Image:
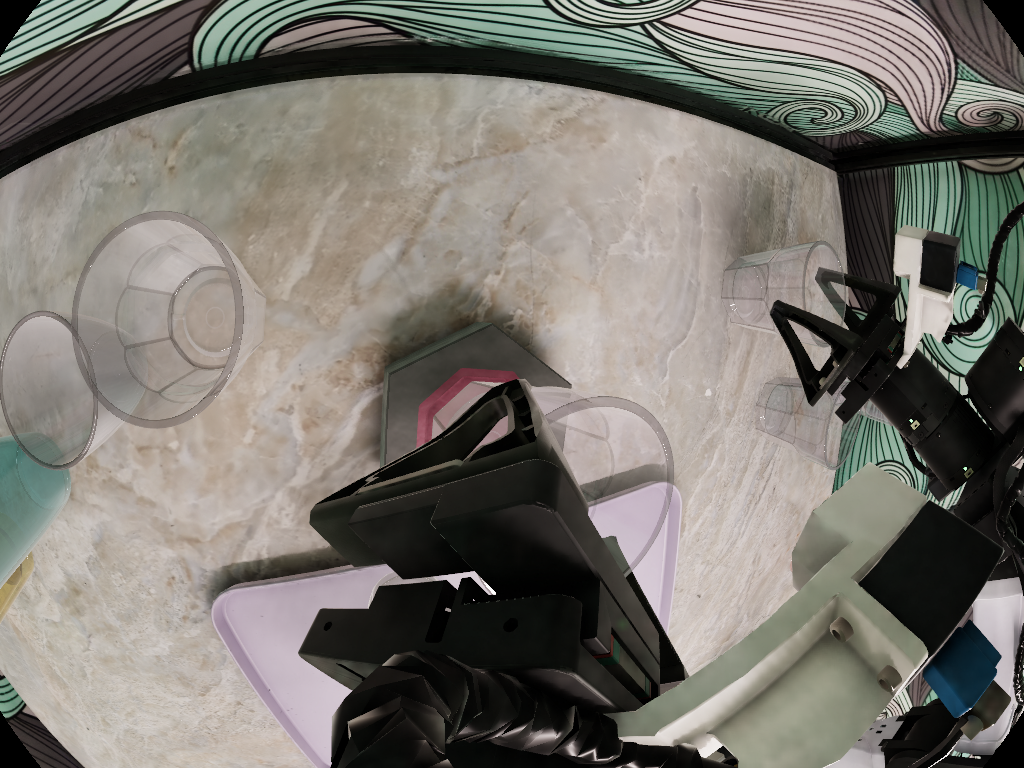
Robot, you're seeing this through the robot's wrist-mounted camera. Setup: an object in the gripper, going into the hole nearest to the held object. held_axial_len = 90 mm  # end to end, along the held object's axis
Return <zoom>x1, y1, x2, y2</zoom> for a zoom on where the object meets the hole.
<zoom>390, 290, 630, 530</zoom>
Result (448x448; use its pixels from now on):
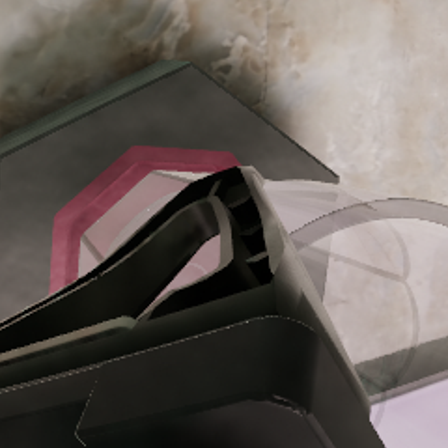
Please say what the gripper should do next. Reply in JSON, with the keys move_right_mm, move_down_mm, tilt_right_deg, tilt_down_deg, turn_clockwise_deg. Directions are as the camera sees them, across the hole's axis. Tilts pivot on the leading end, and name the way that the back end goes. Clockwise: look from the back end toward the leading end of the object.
{"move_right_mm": 2.1, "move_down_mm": 2.1, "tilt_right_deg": -4, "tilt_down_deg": -2, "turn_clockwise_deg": 0}
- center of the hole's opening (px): (171, 269)
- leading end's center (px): (183, 280)
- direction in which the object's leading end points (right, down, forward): [-0.42, -0.18, 0.89]
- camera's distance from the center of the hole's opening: 23.6 cm
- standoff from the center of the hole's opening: 18 mm
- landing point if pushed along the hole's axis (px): (164, 263)
